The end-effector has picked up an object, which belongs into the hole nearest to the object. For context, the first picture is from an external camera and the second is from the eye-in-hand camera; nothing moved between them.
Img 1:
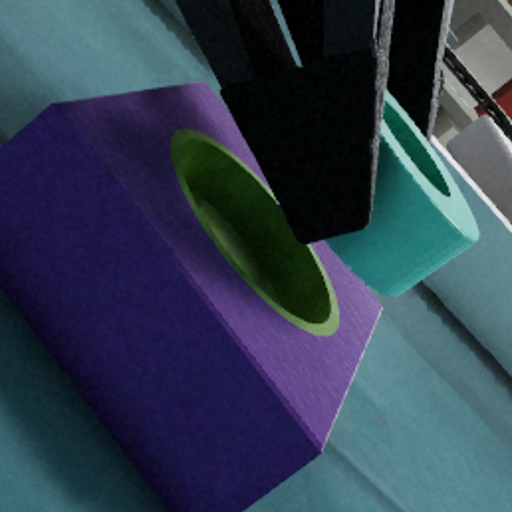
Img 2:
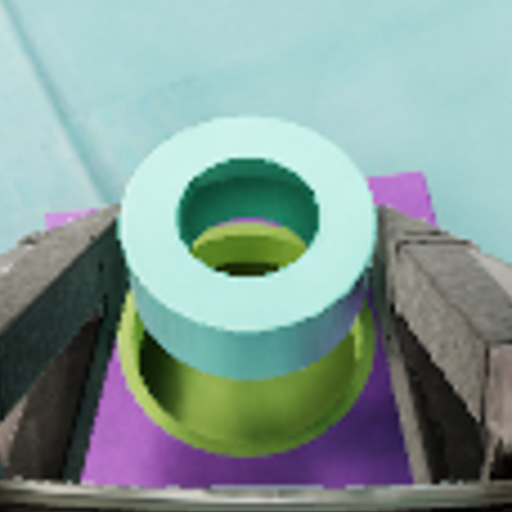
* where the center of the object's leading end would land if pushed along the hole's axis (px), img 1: [271, 249]
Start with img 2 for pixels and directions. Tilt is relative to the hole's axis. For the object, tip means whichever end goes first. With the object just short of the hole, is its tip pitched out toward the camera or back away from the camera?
Out toward the camera
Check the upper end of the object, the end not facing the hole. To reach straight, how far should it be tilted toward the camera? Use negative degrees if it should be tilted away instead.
2°
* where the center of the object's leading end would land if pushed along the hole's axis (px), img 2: [250, 309]
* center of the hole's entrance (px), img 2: [246, 333]
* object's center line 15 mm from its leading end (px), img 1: [394, 156]
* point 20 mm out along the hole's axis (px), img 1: [336, 165]
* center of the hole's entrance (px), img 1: [257, 228]
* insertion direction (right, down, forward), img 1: [-0.76, 0.63, 0.17]
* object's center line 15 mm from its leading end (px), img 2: [248, 228]
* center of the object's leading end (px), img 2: [248, 273]
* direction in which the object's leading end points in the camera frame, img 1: [-0.78, 0.59, 0.19]
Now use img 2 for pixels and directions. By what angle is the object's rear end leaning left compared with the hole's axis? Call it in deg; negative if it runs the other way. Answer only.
-1
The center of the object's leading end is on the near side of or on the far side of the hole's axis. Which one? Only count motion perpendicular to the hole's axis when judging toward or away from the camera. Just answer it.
far side
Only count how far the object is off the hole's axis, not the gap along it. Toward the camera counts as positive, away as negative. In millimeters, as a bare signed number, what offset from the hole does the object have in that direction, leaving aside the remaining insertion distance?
-5.1
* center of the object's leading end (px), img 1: [332, 202]
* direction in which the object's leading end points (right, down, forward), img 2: [-0.02, 0.69, 0.72]
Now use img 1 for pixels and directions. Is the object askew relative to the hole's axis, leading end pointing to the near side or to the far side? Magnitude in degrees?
far side, 1°
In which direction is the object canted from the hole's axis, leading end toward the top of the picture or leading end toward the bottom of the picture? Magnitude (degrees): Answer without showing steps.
up, 2°
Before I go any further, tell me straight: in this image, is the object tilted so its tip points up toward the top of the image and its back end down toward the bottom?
Yes
